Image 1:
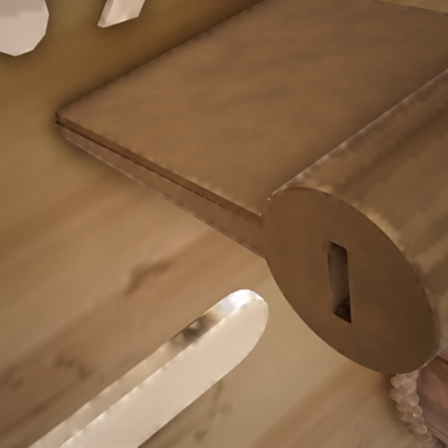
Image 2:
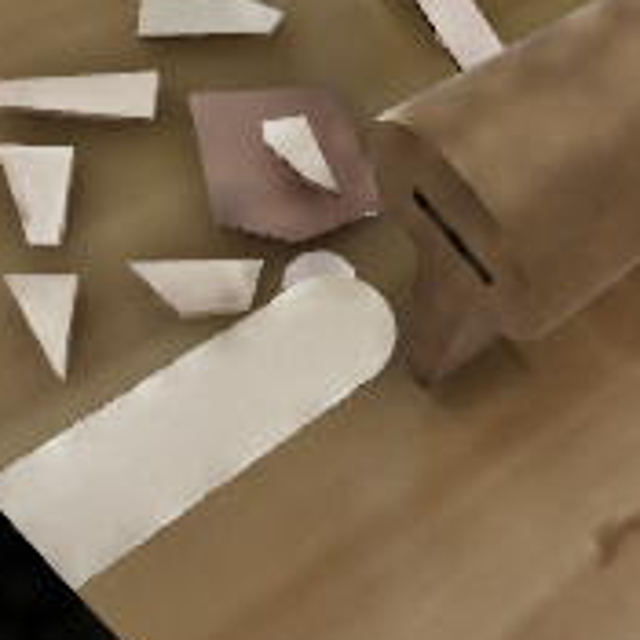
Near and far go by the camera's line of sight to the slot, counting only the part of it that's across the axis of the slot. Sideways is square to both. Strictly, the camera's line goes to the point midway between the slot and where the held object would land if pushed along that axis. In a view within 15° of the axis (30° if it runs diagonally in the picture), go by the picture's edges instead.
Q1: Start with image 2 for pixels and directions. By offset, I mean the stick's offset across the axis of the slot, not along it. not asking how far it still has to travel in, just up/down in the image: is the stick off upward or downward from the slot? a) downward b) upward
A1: a
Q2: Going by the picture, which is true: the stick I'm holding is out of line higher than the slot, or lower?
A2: lower
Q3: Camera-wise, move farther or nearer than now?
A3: Nearer
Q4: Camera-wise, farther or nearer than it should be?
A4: Farther
